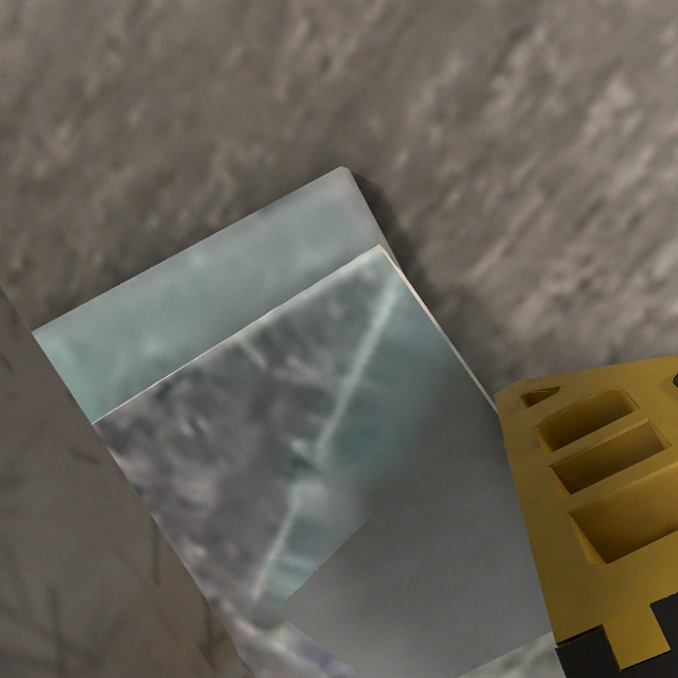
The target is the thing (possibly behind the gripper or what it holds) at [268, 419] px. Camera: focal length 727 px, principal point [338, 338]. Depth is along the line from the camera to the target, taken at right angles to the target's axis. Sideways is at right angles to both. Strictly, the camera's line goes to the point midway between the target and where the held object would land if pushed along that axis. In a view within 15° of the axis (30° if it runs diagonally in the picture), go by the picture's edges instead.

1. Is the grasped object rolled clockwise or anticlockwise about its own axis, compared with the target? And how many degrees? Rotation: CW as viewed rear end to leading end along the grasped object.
anticlockwise, 4°
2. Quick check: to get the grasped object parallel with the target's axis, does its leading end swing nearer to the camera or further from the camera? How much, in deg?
further, 8°
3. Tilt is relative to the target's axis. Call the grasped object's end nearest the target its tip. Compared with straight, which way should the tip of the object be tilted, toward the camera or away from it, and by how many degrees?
Away from the camera, 8°
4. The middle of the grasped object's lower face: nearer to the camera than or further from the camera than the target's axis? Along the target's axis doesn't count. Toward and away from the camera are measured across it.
further
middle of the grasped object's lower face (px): [350, 516]
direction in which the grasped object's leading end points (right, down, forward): [0.14, -0.31, 0.94]
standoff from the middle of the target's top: 11 mm
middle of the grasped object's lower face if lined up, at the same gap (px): [256, 437]
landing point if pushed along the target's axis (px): [355, 492]
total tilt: 8°
